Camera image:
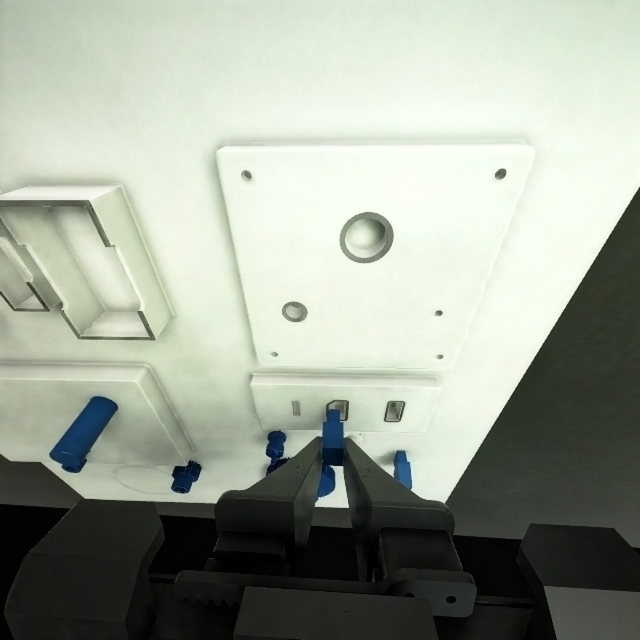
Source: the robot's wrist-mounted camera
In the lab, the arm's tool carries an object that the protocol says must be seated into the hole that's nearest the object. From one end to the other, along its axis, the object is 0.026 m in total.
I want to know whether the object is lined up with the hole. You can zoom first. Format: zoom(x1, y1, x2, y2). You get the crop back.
zoom(290, 380, 390, 480)
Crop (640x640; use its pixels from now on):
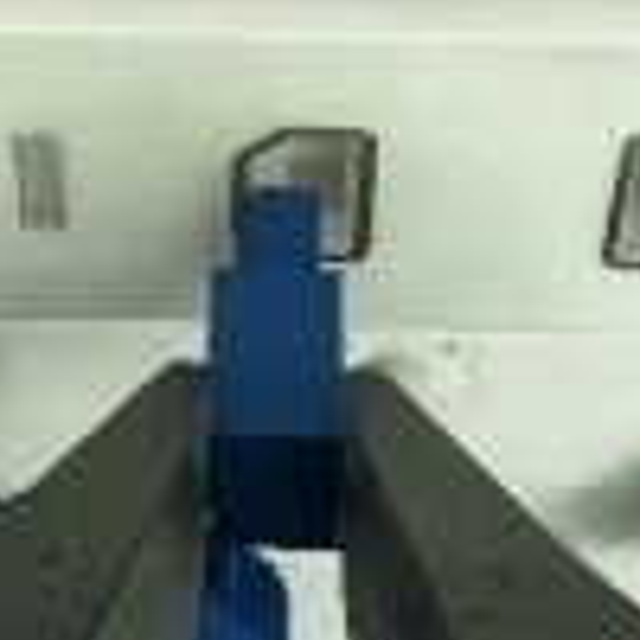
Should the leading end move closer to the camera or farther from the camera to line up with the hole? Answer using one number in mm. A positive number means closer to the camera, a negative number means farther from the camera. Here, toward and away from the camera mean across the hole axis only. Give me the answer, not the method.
-1.6
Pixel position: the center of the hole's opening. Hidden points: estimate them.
(302, 197)
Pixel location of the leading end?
(279, 235)
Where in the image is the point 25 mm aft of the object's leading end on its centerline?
(274, 482)
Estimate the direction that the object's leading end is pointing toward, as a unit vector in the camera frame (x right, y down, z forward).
[0.05, -0.63, 0.77]
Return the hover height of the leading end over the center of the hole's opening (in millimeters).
5.5 mm
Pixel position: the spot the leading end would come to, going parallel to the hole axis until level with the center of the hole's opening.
(279, 187)
